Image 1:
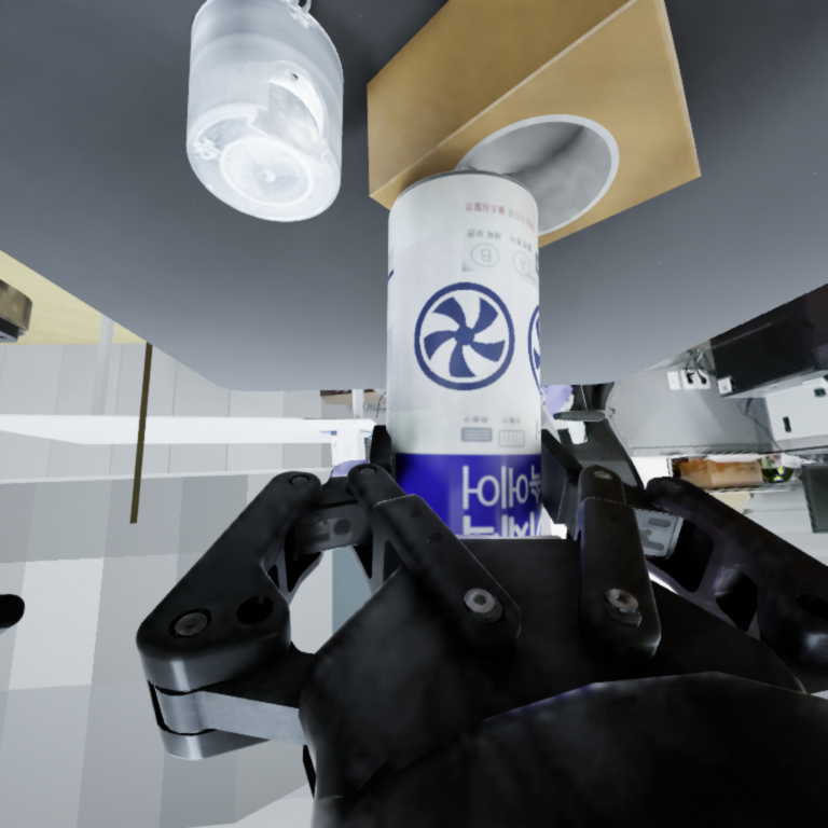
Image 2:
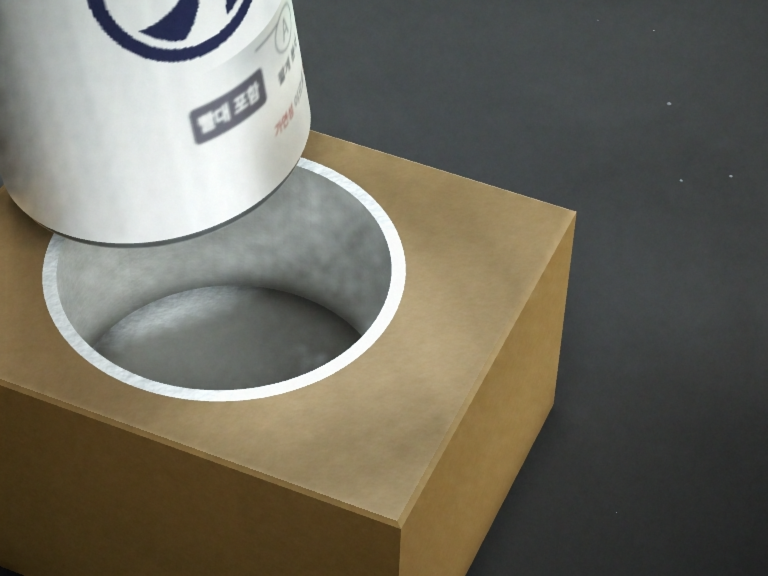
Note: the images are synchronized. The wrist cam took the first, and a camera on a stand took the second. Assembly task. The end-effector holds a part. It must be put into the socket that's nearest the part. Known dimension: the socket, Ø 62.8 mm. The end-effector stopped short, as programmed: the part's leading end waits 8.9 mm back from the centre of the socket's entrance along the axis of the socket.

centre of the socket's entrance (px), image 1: [527, 190]
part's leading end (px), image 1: [461, 216]
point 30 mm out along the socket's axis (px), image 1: [534, 256]
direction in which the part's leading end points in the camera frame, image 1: [0.01, -1.00, 0.07]
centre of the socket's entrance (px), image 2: [224, 266]
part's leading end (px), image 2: [157, 144]
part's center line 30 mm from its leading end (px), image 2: [128, 22]
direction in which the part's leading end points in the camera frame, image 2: [0.10, 0.70, 0.71]
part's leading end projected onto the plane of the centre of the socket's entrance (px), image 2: [159, 179]
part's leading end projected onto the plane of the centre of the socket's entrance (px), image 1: [460, 197]

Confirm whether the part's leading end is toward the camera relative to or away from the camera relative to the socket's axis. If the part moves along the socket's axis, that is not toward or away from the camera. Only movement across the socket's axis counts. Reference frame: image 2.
away

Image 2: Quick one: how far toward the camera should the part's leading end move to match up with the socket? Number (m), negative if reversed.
+0.025

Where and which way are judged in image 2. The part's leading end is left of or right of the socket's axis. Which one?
left

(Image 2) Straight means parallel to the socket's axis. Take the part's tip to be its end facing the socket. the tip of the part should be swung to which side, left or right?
left

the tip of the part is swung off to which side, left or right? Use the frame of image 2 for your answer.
right
